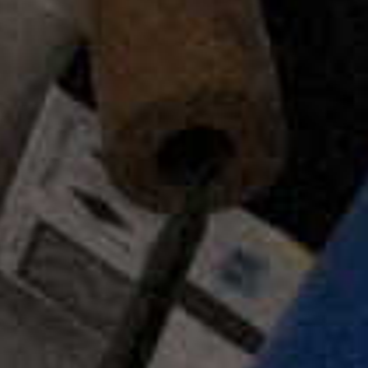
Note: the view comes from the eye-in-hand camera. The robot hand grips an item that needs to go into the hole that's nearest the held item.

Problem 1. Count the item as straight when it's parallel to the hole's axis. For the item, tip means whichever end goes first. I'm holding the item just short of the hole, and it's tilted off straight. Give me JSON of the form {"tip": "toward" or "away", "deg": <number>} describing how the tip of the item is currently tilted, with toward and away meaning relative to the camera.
{"tip": "away", "deg": 24}
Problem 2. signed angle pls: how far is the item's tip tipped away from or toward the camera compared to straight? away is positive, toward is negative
+24°
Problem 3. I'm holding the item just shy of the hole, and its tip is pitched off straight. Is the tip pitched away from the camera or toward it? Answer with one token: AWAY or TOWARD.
AWAY
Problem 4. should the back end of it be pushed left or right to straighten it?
right
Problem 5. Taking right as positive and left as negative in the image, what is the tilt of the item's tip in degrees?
15°
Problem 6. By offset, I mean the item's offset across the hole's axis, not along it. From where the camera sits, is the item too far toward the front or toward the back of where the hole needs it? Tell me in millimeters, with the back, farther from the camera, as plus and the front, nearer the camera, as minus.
-5.5 mm
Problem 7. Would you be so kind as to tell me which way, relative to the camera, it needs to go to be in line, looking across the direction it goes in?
Away from the camera
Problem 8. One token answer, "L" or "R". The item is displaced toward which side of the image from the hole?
R
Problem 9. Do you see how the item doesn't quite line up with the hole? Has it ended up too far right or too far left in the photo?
It's ended up too far right.
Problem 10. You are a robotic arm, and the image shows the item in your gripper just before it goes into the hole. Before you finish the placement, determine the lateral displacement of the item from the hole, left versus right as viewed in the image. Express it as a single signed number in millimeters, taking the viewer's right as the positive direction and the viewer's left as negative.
+1.7 mm
